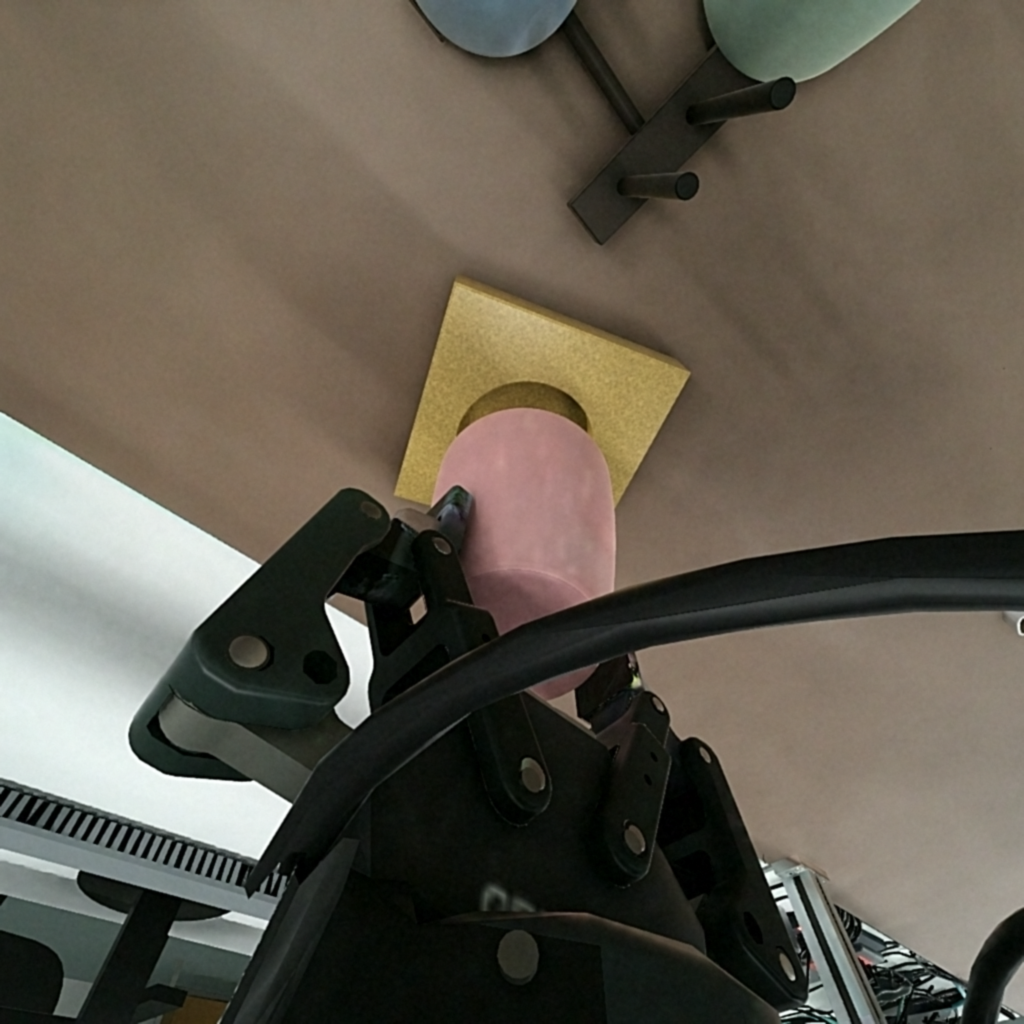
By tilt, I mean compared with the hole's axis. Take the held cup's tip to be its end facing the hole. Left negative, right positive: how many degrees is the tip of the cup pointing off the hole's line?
4°

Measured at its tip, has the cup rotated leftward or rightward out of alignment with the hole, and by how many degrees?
Rightward, 4°

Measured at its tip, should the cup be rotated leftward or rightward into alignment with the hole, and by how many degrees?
Leftward, 4°

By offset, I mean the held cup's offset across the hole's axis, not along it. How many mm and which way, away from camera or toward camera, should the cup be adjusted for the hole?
11.2 mm away from the camera.

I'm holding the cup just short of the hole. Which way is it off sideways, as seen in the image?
Left.

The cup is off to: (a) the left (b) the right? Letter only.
a

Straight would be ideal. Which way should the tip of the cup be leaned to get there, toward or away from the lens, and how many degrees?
Toward the lens, 6°
